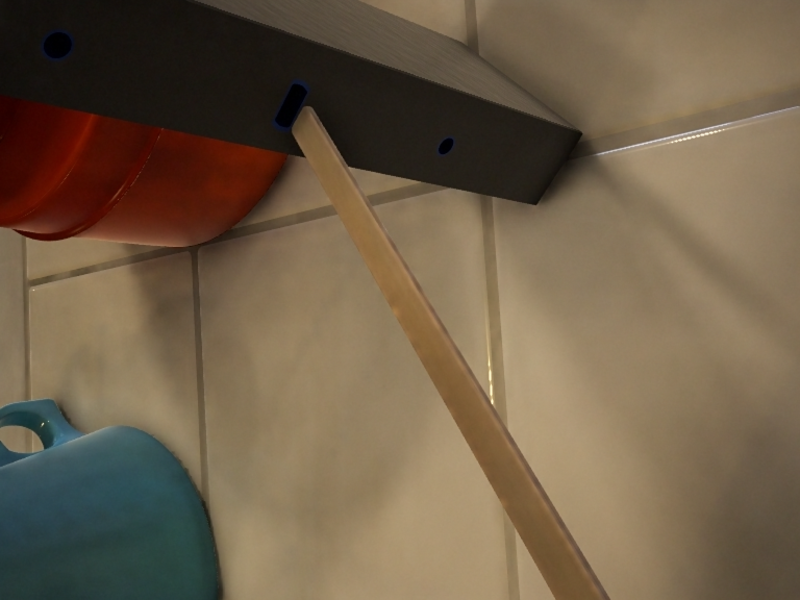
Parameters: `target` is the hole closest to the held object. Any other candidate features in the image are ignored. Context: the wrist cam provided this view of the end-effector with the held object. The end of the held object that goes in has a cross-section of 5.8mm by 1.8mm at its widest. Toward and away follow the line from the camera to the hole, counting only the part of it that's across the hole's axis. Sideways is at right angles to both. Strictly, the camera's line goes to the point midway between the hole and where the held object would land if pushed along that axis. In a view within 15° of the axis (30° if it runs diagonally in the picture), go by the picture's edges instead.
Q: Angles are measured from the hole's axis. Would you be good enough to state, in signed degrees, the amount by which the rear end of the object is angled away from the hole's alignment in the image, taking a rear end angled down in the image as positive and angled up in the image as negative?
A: +11°
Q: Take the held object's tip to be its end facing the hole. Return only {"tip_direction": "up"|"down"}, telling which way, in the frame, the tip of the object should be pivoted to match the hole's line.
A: {"tip_direction": "down"}
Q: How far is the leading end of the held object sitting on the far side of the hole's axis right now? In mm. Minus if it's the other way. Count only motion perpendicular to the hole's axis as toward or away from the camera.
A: +0.2
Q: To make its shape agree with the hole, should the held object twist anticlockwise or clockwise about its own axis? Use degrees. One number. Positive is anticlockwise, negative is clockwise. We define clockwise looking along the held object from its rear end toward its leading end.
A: -2
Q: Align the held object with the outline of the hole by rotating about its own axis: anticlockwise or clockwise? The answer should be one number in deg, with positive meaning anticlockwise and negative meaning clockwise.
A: -2
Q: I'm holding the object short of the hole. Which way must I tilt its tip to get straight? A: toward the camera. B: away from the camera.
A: A
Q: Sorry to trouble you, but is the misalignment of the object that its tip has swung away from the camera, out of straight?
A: Yes
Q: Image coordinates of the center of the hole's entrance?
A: (291, 106)
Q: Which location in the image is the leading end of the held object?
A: (300, 118)
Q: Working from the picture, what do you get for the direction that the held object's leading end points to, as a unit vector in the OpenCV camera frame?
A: [-0.39, -0.68, 0.61]
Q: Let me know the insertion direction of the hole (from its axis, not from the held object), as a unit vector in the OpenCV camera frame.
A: [-0.59, -0.61, 0.53]
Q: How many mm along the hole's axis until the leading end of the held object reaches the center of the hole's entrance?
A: 3.1 mm
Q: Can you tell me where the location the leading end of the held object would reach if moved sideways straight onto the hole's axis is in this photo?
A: (301, 115)
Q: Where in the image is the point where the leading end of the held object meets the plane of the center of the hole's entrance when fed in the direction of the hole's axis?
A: (290, 108)
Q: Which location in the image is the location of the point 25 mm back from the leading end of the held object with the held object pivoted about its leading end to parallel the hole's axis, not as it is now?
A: (392, 205)
